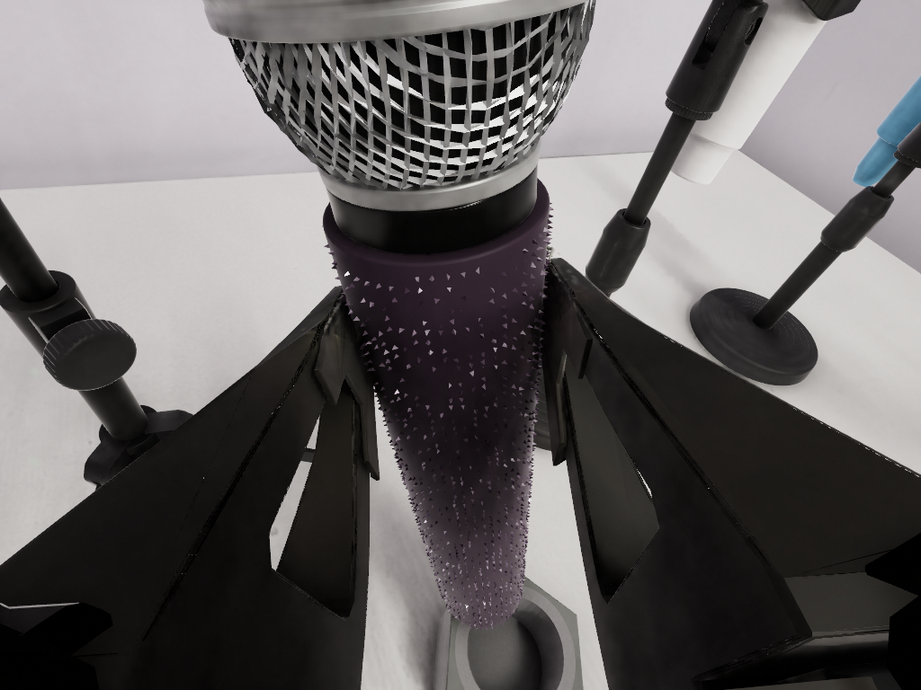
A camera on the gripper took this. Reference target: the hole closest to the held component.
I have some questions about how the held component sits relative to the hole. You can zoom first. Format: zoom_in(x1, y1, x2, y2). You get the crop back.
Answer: zoom_in(310, 300, 700, 690)
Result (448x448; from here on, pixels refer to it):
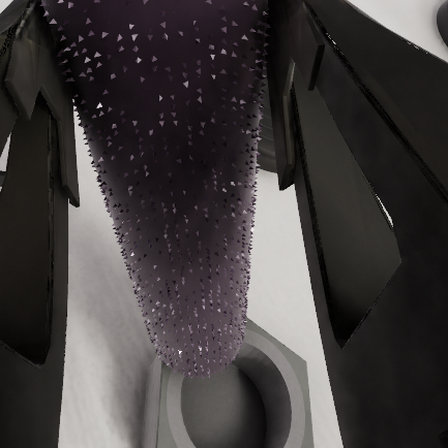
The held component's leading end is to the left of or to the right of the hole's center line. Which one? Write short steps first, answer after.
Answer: Leading end at [197, 327], hole at [236, 402]
Gap along the axis ≈ 8.0 mm
Pushed straight in, it lands at [193, 333]
Its miss has a component of 40.0 px to the left
Scale that way ≈ 2.57 px/mm
Offset = 40.0 / 2.57 = 15.6 mm
Answer: left
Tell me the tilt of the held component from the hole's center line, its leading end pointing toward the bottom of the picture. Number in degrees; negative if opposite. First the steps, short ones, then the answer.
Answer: Leading end at [197, 327]
50 mm back along its center line: [190, 268]
If it were straight, that would be at [228, 281]
The difference has a component of 12.9 px toward the top of the picture
At about 3.21 px/mm, that's 12.9 / 3.21 = 4.0 mm
Its rear end leans asin(4.0 / 50) = 5° that way, so its leading end points toward the bottom of the picture
Answer: 5
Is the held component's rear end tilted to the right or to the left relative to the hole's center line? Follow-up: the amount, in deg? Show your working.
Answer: Leading end at [197, 327]
50 mm back along its center line: [190, 268]
If it were straight, that would be at [228, 281]
The difference has a component of 36.7 px to the left
At about 3.09 px/mm, that's 36.7 / 3.09 = 11.9 mm
Its rear end leans asin(11.9 / 50) = 14° that way, so its leading end points to the right
Answer: 14 degrees left
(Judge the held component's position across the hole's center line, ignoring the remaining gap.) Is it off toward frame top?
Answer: Yes
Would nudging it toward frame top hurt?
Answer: Yes
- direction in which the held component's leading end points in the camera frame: [0.08, 0.72, 0.69]
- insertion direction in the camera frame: [-0.16, 0.66, 0.73]
